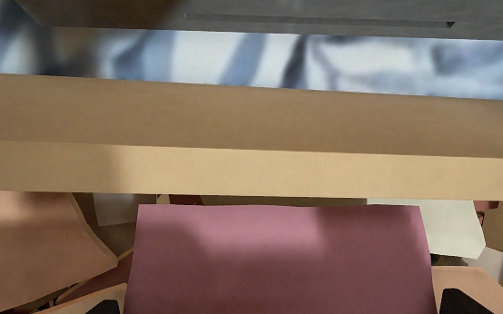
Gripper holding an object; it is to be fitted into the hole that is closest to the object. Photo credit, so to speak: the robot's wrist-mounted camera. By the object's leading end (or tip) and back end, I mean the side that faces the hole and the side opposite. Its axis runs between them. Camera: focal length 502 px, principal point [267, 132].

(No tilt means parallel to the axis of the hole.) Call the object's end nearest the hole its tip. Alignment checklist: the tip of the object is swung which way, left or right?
left

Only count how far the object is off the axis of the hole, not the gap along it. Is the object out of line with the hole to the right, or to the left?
left

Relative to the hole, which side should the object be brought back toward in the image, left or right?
Right

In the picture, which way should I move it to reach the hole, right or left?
right

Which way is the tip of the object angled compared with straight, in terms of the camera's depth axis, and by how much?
Away from the camera, 14°

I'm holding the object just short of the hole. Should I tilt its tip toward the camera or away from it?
Toward the camera.

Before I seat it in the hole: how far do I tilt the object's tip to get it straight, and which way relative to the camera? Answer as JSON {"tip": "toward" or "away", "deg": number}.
{"tip": "toward", "deg": 14}

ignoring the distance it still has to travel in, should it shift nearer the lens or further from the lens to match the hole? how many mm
nearer the lens, 1.6 mm
